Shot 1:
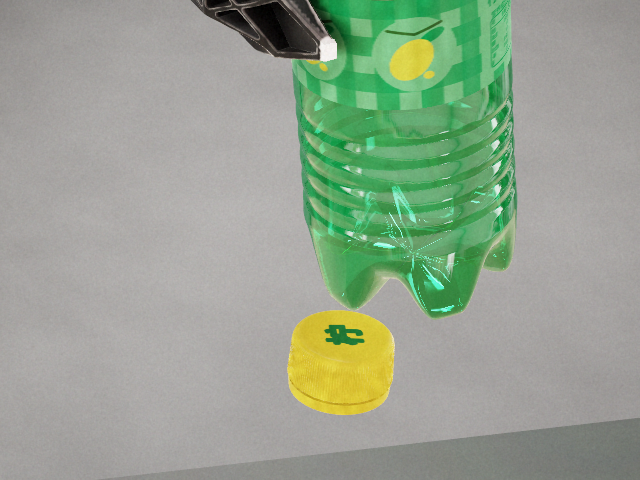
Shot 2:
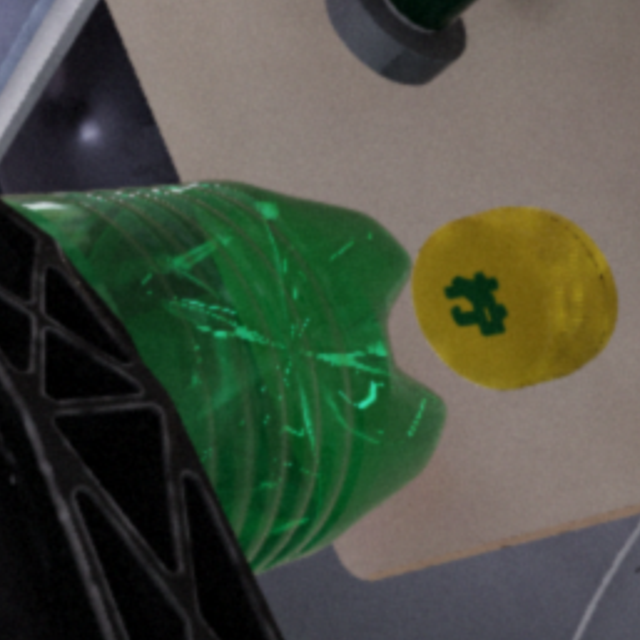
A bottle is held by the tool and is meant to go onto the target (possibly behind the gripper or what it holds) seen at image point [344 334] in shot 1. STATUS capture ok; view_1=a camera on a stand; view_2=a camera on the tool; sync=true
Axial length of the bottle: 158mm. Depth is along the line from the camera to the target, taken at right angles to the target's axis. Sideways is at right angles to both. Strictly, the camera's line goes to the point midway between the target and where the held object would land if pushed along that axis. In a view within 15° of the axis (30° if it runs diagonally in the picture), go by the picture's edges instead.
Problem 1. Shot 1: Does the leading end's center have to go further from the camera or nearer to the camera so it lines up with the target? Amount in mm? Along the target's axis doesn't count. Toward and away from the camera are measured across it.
Nearer, 3.3 mm
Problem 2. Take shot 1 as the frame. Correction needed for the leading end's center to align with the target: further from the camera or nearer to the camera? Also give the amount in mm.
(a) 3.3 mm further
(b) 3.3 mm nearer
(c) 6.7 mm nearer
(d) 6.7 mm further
b
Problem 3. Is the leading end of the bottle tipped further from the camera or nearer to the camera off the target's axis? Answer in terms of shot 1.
Further
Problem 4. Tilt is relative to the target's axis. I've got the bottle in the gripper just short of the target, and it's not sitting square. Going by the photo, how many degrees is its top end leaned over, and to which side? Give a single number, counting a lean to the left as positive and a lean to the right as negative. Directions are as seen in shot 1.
9°
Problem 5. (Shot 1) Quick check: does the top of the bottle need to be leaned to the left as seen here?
No.
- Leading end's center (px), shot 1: (414, 270)
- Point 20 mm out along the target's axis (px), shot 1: (350, 274)
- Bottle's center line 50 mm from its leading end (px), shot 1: (404, 116)
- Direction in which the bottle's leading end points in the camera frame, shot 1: [0.07, 0.83, 0.55]
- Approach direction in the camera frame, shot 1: [-0.08, 0.86, 0.51]
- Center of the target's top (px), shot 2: (476, 304)
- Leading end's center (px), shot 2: (311, 345)
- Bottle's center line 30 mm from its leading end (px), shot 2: (195, 372)
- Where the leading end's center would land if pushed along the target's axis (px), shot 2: (396, 321)
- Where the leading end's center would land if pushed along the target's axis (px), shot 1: (407, 335)
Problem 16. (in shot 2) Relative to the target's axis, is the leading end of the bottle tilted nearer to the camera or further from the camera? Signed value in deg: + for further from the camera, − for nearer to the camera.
9
